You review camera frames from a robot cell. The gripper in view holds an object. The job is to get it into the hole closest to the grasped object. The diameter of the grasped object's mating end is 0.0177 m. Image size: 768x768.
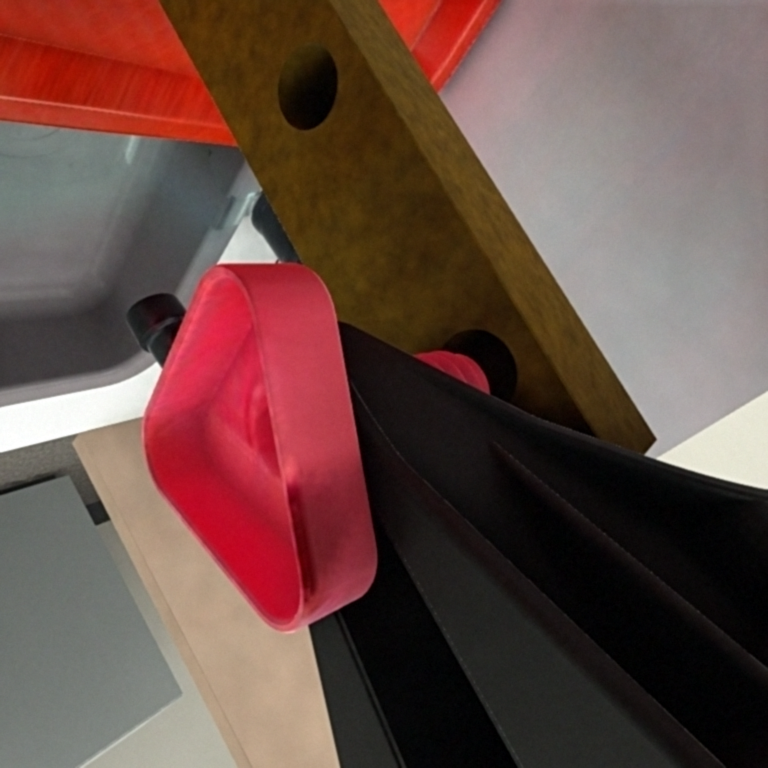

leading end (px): (462, 390)
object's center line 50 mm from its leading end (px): (249, 442)
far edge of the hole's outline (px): (439, 386)
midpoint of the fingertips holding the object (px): (294, 358)
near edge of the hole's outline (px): (514, 359)
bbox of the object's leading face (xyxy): [434, 353, 493, 427]
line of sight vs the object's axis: 39.9°
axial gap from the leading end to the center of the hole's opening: 3.3 mm
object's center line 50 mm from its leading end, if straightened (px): (290, 454)
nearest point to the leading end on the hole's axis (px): (467, 376)
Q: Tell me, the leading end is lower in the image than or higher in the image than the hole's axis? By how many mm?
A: lower, 2.5 mm
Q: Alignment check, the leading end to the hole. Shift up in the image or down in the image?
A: up
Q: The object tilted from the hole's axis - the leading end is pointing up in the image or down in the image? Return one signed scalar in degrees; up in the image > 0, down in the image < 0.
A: -4.1
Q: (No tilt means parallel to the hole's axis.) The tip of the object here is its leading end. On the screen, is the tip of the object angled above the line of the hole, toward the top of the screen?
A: No
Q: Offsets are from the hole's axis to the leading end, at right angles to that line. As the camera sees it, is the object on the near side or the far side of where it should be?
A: the far side
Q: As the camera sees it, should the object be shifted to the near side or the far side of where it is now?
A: the near side
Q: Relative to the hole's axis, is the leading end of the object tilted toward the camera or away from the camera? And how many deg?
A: toward, 9.8°
